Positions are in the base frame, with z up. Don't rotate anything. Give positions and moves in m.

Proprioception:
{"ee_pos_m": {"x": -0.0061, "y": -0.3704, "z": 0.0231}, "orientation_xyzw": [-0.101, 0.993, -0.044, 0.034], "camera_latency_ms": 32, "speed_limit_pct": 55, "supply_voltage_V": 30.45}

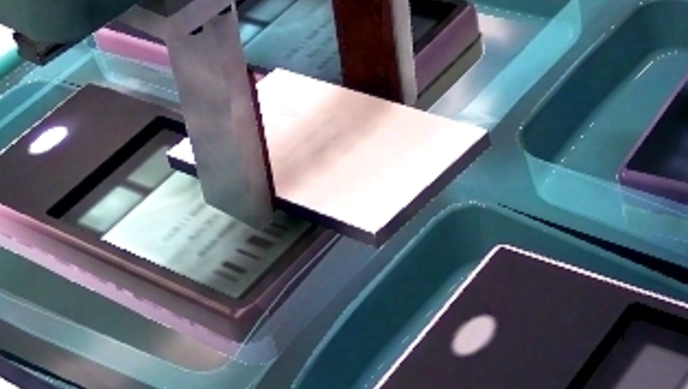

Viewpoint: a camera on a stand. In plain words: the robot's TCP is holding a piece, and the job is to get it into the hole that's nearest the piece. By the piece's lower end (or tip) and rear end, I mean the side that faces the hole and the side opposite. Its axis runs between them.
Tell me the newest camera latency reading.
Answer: 32 ms
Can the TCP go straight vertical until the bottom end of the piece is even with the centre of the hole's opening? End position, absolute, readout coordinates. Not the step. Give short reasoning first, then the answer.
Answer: Now at {"x": -0.0061, "y": -0.3704, "z": 0.0231}
Move by {"x": 0.0000, "y": 0.0000, "z": -0.0022}
x: -0.0061 + 0.0000 = -0.0061
y: -0.3704 + 0.0000 = -0.3704
z: 0.0231 - 0.0022 = 0.0209
So: {"x": -0.0061, "y": -0.3704, "z": 0.0209}
